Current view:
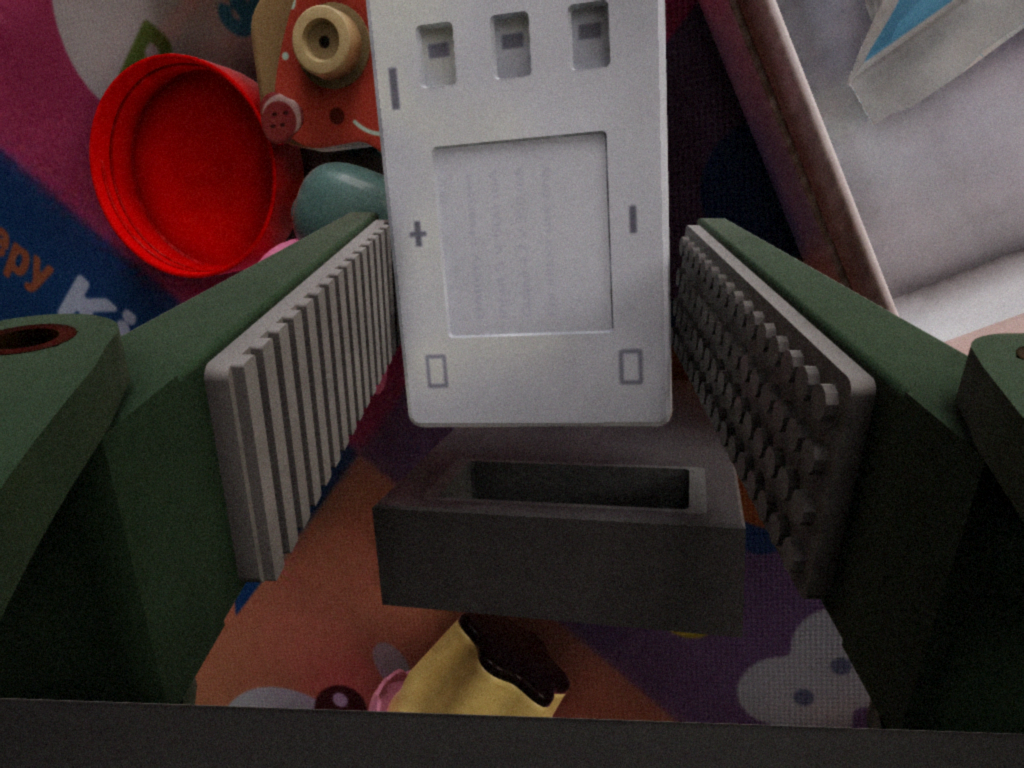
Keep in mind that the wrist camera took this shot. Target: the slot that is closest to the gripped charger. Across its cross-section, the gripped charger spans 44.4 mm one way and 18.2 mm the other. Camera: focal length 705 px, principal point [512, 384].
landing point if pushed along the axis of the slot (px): [547, 498]
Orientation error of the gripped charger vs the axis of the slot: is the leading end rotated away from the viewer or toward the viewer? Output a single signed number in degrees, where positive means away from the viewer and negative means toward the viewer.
-1
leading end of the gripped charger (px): [543, 413]
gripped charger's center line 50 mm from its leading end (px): [526, 115]
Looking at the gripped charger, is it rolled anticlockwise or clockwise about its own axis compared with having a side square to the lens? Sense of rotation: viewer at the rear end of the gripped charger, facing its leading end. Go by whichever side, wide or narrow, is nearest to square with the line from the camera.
clockwise
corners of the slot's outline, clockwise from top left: [469, 461], [689, 469], [688, 509], [438, 496]
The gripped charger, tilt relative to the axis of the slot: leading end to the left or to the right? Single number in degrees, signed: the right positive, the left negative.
1
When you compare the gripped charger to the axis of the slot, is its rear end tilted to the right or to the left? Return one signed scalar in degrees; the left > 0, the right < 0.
1
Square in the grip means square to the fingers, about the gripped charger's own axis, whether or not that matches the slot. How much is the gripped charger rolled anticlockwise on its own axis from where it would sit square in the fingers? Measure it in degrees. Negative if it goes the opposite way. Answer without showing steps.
-10
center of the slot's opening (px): [567, 482]
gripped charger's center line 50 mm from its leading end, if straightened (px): [530, 114]
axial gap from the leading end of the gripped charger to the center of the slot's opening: 0.016 m
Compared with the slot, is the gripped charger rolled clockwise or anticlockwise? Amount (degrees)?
anticlockwise, 2°
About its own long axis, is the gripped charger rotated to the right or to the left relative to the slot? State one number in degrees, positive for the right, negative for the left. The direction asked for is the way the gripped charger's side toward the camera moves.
2
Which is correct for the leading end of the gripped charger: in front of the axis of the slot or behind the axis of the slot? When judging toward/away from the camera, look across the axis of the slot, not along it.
in front
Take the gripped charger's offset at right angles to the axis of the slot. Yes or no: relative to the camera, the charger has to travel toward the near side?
No
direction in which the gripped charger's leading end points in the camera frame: [0.07, 0.97, 0.22]
